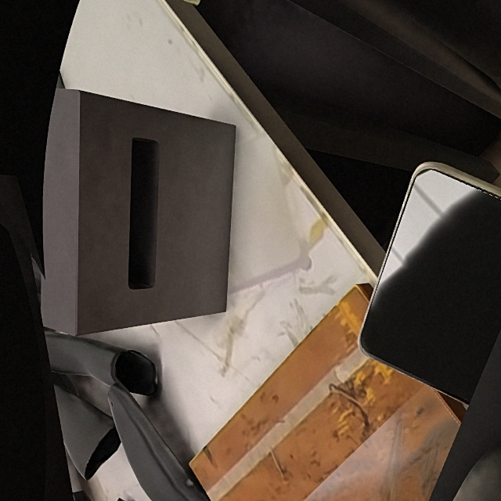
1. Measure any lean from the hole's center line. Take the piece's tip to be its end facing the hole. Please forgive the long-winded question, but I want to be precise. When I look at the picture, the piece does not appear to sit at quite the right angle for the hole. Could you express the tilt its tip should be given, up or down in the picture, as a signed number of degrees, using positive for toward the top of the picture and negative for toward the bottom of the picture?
-14°

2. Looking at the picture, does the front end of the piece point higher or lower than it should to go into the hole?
higher

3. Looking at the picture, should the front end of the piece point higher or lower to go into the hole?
lower

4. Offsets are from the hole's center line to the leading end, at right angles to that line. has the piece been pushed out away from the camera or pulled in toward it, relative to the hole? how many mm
pulled in toward the camera, 24.6 mm

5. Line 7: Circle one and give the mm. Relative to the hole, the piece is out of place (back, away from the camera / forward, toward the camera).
Forward, toward the camera, 24.6 mm

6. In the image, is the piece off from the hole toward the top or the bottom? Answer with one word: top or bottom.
top

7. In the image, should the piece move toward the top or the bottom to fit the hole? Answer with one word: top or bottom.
bottom

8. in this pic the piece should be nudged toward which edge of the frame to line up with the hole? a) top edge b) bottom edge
b

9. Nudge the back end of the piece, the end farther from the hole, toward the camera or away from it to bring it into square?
Toward the camera

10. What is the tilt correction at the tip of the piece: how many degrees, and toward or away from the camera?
13° away from the camera

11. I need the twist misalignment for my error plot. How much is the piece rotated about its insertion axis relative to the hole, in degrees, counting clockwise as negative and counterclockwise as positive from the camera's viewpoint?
4°
